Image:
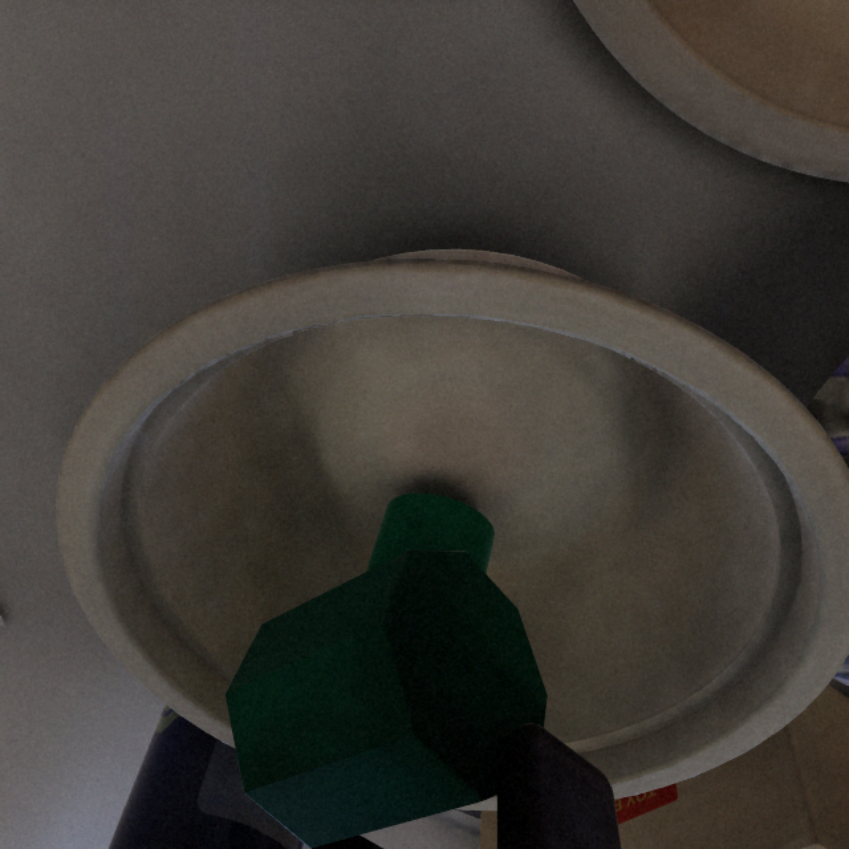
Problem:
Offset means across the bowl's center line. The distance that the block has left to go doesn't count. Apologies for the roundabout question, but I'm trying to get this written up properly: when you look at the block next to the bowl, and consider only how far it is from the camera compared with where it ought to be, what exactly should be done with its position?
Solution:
Move it farther from the camera

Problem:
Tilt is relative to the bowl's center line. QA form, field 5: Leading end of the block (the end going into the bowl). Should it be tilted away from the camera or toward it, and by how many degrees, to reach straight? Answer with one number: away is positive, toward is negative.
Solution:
-5°

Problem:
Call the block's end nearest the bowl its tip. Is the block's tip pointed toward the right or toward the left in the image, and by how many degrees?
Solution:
Toward the right, 7°

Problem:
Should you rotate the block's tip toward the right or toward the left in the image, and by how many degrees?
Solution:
Toward the left, 7°

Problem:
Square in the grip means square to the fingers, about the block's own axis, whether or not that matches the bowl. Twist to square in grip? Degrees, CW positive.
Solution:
-6°

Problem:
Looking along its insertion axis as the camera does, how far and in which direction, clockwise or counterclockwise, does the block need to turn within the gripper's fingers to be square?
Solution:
It needs to turn 6° counterclockwise in the fingers.

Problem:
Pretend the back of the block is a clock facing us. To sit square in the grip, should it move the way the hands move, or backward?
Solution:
It should move backward, 6°.

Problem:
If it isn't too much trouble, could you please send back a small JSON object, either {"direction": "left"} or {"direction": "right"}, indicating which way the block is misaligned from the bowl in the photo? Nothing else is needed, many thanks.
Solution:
{"direction": "left"}
